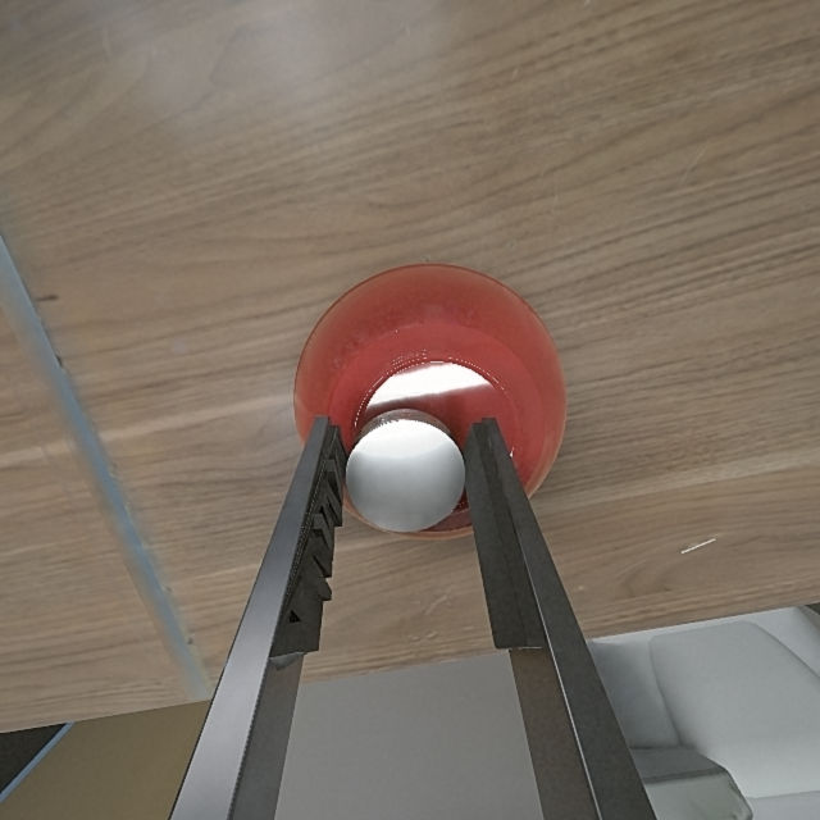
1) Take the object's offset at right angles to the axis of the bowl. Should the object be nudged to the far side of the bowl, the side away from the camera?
No

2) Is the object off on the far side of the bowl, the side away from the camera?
Yes

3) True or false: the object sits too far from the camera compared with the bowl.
True

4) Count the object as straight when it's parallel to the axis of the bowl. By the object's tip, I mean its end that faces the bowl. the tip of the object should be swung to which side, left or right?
right

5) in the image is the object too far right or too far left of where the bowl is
too far left

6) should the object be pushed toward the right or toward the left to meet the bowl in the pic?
toward the right

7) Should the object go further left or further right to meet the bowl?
right
